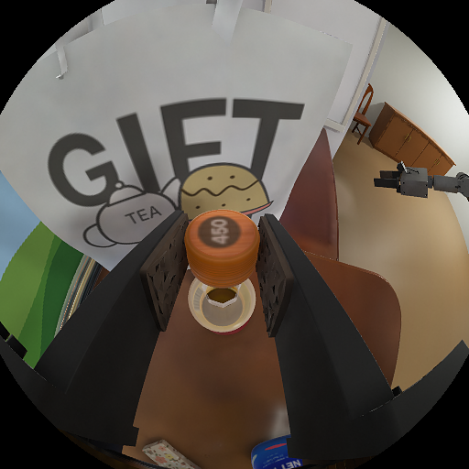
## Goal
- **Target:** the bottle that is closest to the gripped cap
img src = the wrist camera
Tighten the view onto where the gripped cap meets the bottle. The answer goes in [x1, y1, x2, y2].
[190, 190, 300, 300]
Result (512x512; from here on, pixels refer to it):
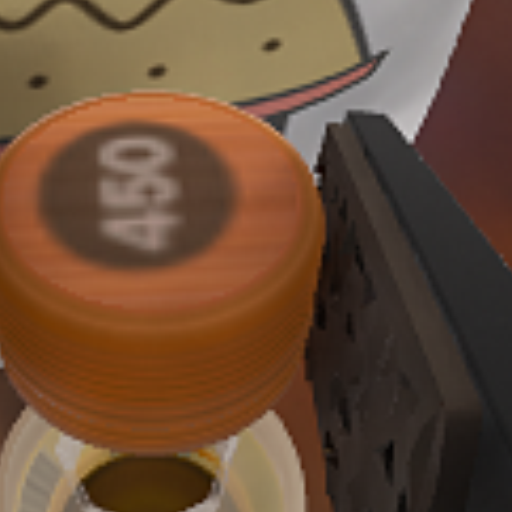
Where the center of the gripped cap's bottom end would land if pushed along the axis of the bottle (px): (151, 412)
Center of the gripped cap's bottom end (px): (151, 319)
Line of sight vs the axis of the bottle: 12 degrees
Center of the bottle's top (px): (147, 446)
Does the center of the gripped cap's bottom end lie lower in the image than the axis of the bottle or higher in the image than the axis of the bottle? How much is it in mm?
5.1 mm higher
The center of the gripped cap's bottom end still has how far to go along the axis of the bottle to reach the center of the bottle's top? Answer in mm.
Unclear from nearly end-on: about 28 to 42 mm. A look from the side would help.
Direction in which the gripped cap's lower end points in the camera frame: [-0.05, 0.69, 0.72]
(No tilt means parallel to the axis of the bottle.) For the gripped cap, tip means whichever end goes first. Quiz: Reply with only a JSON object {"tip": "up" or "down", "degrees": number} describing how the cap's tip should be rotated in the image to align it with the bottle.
{"tip": "up", "degrees": 16}
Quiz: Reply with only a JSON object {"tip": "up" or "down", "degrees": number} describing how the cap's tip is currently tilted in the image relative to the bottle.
{"tip": "down", "degrees": 16}
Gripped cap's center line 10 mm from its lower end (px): (150, 256)
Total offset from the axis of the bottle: 5.1 mm
